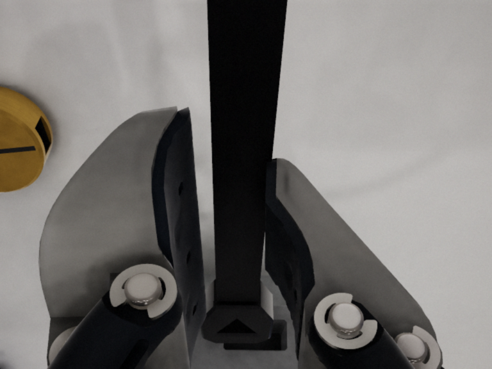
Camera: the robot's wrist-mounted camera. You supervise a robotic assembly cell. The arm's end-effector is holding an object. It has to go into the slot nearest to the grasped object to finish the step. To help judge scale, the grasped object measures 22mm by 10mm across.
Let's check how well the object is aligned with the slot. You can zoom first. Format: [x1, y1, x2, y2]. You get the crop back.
[130, 99, 400, 369]
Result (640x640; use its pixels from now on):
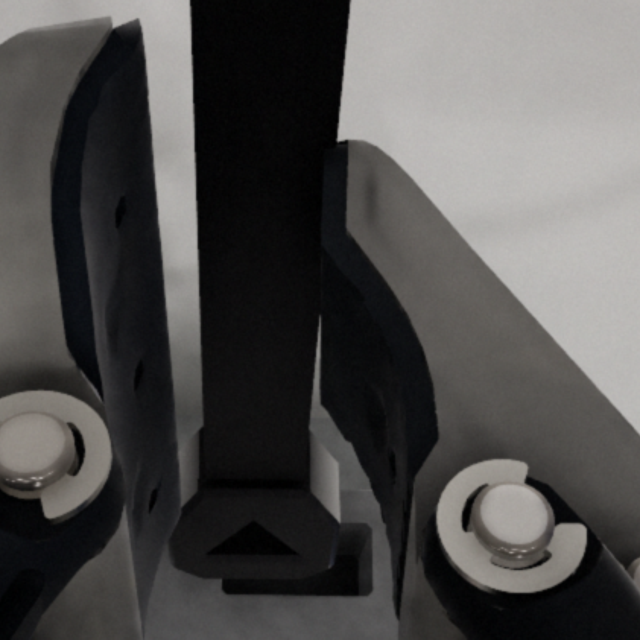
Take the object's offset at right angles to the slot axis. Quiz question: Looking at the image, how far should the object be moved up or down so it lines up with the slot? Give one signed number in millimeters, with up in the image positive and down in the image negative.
+3 mm
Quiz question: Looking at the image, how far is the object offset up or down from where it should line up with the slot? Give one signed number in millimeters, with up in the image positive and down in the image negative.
-3 mm
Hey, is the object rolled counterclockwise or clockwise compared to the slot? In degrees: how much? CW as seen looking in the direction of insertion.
1° counterclockwise
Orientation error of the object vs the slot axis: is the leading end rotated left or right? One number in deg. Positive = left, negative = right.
0
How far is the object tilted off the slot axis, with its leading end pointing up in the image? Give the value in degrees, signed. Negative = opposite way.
-11
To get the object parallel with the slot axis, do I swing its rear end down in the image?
yes
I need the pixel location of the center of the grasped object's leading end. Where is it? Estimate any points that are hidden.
[251, 546]
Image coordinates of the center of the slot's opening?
[297, 558]
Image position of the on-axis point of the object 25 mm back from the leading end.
[254, 464]
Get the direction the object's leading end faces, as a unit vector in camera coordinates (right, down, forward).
[-0.03, 0.60, 0.80]
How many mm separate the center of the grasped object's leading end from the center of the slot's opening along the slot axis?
Unclear from nearly end-on: roughly 11 to 34 mm. A look from the side would settle it.
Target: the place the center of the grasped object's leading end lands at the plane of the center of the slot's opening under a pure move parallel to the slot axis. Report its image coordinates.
[249, 577]
